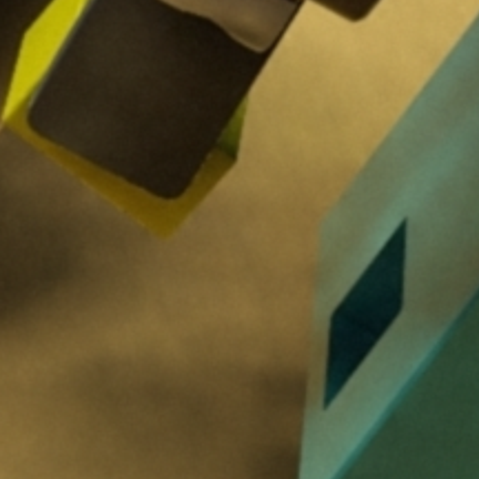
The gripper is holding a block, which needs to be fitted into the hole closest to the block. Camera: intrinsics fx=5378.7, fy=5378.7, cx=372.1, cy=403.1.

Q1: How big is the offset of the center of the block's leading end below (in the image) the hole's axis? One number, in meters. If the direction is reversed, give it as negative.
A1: -0.0062
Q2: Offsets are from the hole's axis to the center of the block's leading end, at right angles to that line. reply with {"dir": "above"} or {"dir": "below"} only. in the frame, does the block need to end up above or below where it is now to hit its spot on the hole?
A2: {"dir": "below"}
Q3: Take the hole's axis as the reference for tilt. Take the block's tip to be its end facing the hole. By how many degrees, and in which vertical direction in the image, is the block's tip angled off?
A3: 4.1° down
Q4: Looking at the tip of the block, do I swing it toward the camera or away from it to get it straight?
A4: Toward
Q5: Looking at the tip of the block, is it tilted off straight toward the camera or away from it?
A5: Away
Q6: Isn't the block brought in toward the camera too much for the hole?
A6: No
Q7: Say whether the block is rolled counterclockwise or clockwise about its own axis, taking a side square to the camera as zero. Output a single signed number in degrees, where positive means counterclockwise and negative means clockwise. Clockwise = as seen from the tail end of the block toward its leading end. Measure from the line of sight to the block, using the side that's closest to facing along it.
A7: -24.1
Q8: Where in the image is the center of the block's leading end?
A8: [210, 157]
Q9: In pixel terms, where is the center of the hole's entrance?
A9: [365, 312]
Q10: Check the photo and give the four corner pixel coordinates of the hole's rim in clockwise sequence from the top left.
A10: [407, 214], [402, 310], [322, 413], [330, 315]
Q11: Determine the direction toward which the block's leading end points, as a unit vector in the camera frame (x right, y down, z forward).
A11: [0.78, 0.57, 0.26]
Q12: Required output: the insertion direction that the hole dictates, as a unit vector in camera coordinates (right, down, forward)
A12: [0.83, 0.51, 0.24]
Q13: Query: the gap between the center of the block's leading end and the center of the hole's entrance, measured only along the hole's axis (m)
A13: 0.0267 m
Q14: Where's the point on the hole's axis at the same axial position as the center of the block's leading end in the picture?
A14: [190, 202]
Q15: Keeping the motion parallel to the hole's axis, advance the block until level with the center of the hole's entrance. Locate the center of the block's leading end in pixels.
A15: [384, 267]
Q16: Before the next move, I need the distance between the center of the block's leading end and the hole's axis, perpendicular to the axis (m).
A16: 0.0078 m
